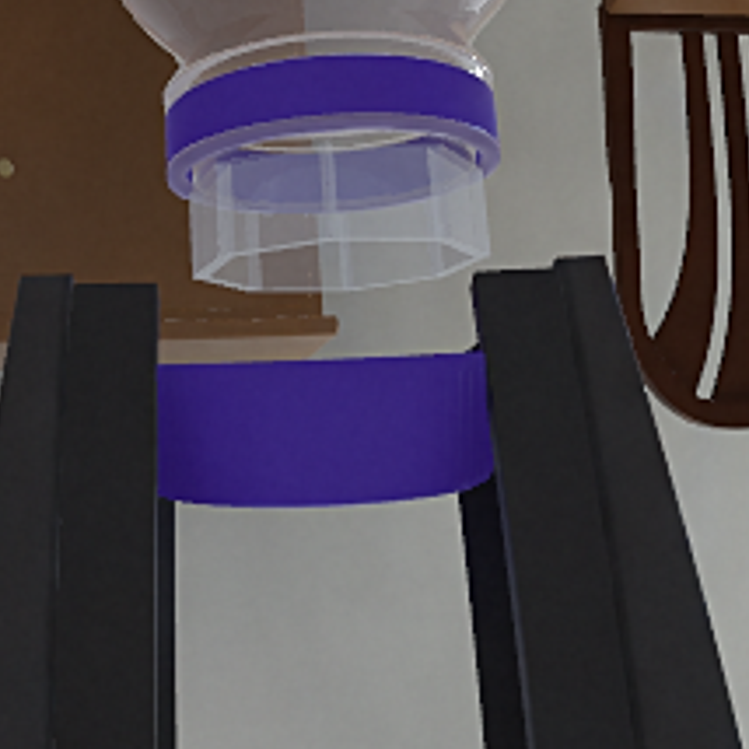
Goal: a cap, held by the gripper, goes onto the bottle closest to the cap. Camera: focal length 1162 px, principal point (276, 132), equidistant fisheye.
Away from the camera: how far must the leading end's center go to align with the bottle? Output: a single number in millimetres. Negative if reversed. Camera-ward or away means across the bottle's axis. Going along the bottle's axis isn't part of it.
-1.7
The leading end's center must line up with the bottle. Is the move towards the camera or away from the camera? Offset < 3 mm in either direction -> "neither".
neither
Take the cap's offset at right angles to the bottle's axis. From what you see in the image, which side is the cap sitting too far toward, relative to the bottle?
The left
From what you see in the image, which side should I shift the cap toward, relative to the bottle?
The right
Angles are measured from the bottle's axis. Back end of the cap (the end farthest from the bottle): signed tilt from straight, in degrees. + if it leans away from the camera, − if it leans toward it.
6°
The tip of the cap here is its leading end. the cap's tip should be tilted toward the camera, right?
no
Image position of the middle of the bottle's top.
(340, 267)
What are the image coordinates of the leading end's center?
(315, 359)
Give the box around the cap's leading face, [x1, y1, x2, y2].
[138, 350, 493, 364]
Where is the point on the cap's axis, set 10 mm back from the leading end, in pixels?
(319, 467)
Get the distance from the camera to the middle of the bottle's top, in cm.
10.7 cm
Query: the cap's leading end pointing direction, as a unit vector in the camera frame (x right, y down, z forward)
[-0.03, -0.98, 0.20]
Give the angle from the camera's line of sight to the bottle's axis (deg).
80
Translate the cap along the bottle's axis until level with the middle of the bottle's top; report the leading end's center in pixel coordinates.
(310, 272)
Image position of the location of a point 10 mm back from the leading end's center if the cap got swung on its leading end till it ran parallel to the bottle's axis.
(322, 467)
